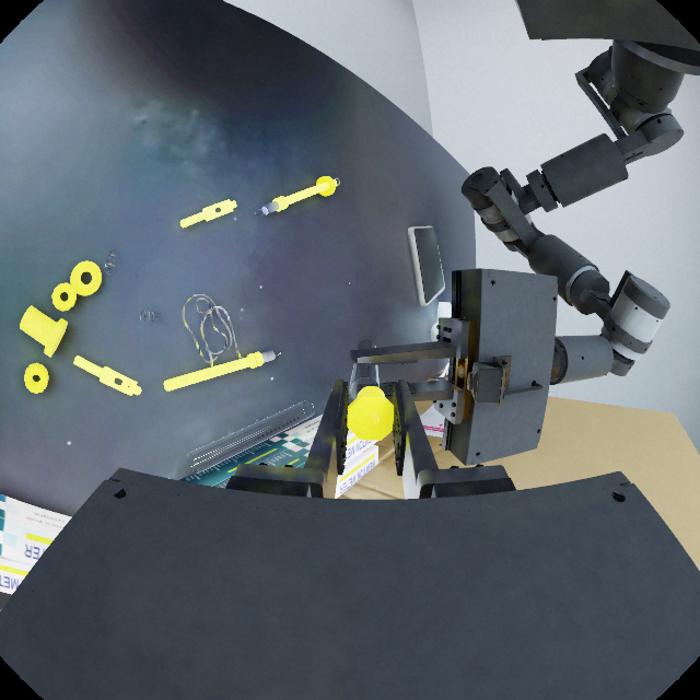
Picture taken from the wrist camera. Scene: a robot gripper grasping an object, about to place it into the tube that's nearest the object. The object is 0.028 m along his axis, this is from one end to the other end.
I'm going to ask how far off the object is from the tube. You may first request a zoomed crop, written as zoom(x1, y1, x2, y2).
zoom(300, 340, 410, 450)
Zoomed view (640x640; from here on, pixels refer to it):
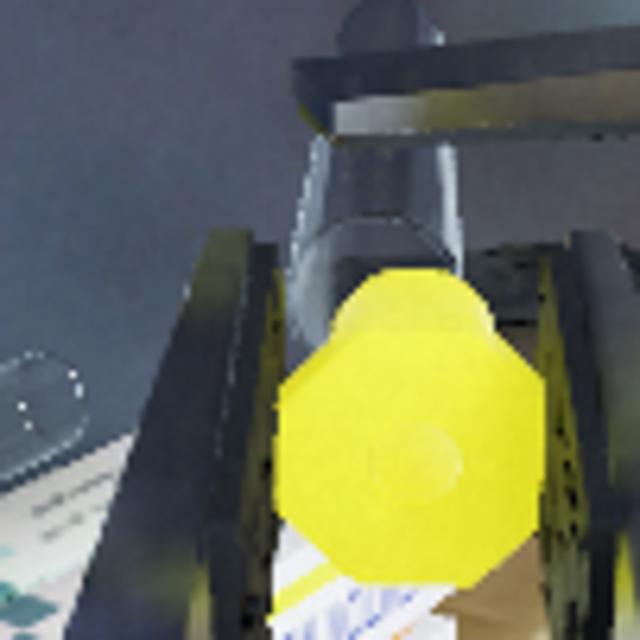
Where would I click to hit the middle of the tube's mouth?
(374, 298)
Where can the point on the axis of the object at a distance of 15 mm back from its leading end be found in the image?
(414, 403)
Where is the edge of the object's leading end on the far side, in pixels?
(411, 421)
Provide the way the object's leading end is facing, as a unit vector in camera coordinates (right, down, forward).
[0.06, -0.20, 0.98]
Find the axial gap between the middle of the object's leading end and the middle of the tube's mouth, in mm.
14.7 mm
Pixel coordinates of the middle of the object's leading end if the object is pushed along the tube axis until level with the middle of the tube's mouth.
(413, 297)
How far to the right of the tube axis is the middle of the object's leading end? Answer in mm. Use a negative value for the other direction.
4.1
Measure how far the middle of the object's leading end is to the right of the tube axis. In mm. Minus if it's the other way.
4.1
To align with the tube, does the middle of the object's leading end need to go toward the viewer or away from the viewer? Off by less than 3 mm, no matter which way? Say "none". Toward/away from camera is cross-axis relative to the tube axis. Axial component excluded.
none
